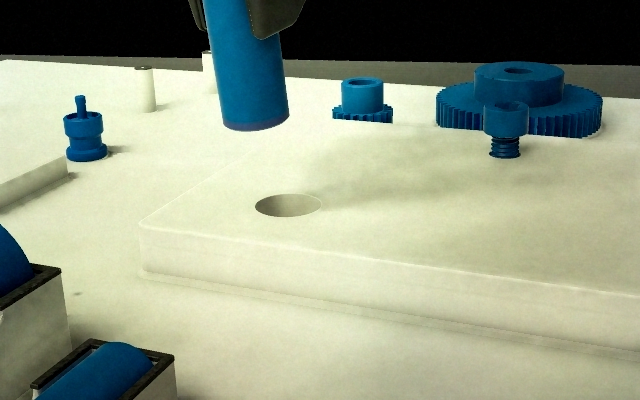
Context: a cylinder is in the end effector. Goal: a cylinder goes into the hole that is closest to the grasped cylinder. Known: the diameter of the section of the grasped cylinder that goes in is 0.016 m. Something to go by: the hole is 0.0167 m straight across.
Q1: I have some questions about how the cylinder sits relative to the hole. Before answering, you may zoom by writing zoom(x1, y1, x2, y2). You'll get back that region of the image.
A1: zoom(30, 0, 420, 390)
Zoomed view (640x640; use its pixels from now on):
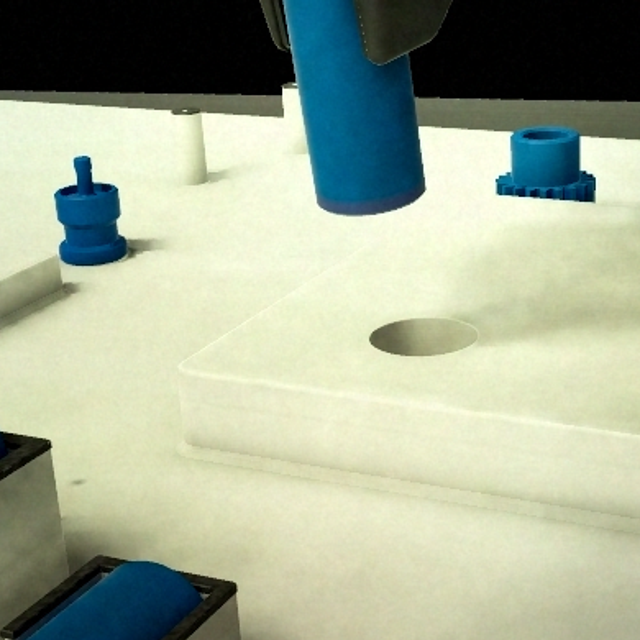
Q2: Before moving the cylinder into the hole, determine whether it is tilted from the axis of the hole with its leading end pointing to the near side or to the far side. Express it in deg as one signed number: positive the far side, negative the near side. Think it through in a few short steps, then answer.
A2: If it were straight, the cylinder would be seen about 75° from end-on
It's seen about 71° from end-on
Its upper end leans 75 - 71 = 4° to the near side, so its leading end points to the far side
Final answer: 4
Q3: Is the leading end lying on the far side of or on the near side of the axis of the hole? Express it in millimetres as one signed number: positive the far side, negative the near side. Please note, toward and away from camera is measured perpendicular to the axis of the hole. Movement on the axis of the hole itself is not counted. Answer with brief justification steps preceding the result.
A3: Leading end at (371, 197), hole at (424, 335)
Gap along the axis ≈ 24.3 mm
Pushed straight in, it lands at (380, 353)
Its miss has a component of 15.4 px to the near side
Scale that way ≈ 2.34 px/mm
Offset = 15.4 / 2.34 = 6.6 mm
Final answer: -6.6
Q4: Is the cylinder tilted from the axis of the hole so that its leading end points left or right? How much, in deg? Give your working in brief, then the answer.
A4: Leading end at (371, 197)
20 mm back along its center line: (351, 62)
If it were straight, that would be at (364, 59)
The difference has a component of 12.3 px left
At about 7.18 px/mm, that's 12.3 / 7.18 = 1.7 mm
Its upper end leans asin(1.7 / 20) = 5° that way, so its leading end points right
Final answer: right, 5°
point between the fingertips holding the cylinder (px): (353, 43)
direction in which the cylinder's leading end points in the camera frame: [0.11, 0.90, 0.42]
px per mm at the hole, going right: 6.4
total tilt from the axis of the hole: 7°
